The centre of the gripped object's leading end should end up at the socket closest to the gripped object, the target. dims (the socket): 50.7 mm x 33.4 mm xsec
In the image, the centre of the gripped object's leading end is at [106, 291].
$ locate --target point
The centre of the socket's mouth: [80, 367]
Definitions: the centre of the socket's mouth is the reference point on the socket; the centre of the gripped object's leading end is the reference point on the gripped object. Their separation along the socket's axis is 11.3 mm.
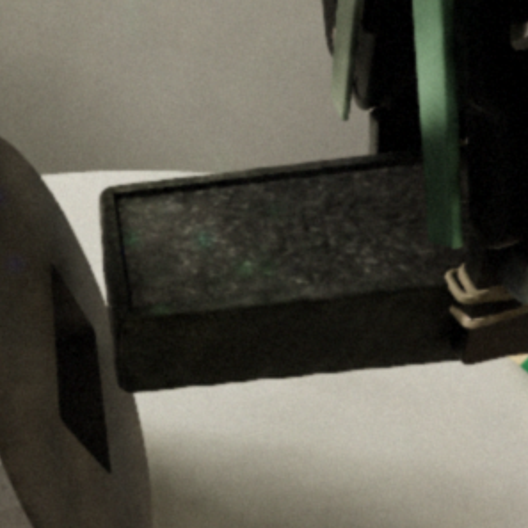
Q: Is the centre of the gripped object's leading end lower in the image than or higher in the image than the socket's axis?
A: higher
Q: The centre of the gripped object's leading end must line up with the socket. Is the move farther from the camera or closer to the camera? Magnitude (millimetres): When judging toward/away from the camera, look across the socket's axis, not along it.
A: 7.9 mm closer
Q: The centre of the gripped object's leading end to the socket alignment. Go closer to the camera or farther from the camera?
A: closer
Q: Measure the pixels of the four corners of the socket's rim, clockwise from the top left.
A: [50, 259], [95, 330], [111, 477], [59, 419]
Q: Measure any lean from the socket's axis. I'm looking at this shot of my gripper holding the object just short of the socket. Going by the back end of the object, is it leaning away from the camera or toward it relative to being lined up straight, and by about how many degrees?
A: Away from the camera, 13°
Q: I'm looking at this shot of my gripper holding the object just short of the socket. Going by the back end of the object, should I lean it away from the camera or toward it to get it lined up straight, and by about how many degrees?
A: Toward the camera, 13°
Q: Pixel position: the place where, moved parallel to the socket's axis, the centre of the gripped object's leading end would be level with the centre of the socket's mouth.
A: [68, 304]
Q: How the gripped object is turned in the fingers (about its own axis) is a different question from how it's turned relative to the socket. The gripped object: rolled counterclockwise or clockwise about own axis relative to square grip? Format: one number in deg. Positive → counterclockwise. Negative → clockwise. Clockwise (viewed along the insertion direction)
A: 8
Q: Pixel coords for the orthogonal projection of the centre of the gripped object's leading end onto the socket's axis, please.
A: [120, 355]
